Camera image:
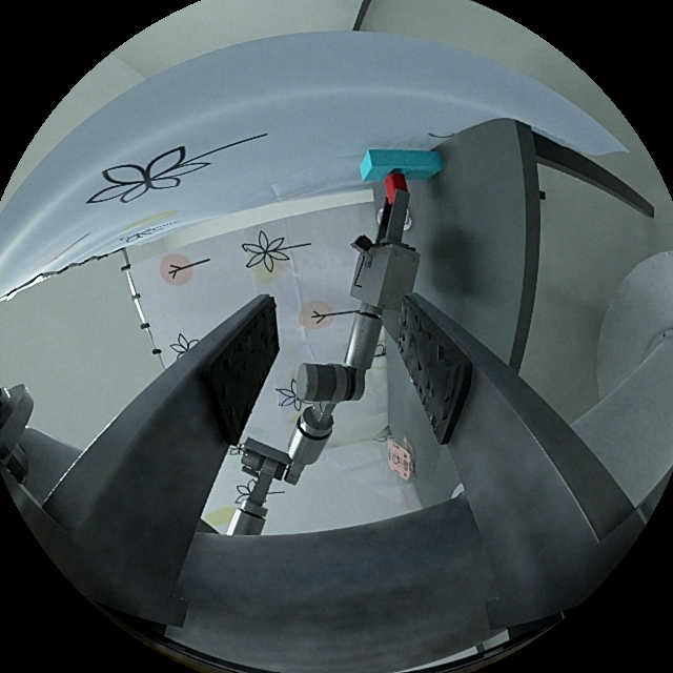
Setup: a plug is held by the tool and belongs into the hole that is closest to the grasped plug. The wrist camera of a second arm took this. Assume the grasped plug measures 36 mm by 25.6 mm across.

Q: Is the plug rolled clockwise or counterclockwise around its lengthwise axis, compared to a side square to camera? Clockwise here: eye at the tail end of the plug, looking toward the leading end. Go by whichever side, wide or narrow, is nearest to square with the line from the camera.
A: clockwise
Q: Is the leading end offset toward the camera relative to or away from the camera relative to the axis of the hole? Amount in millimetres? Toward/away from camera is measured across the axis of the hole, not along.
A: Unclear from this view: somewhere between 9.0 mm away and 31.0 mm away. I'd look again from closer, or from another side.
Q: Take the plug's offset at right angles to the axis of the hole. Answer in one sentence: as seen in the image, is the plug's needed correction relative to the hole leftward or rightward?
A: Its needed correction is rightward.
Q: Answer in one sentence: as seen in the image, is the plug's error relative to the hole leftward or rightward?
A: Its error is leftward.
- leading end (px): [394, 176]
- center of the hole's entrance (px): [398, 172]
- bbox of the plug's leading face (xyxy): [383, 172, 405, 179]
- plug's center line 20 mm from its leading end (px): [396, 187]
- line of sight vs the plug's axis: 72.2 deg
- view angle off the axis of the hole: 70.1 deg
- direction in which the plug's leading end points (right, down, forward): [-0.17, -0.94, -0.28]
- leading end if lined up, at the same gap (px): [398, 173]
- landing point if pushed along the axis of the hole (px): [393, 175]
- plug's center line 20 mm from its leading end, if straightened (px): [396, 187]
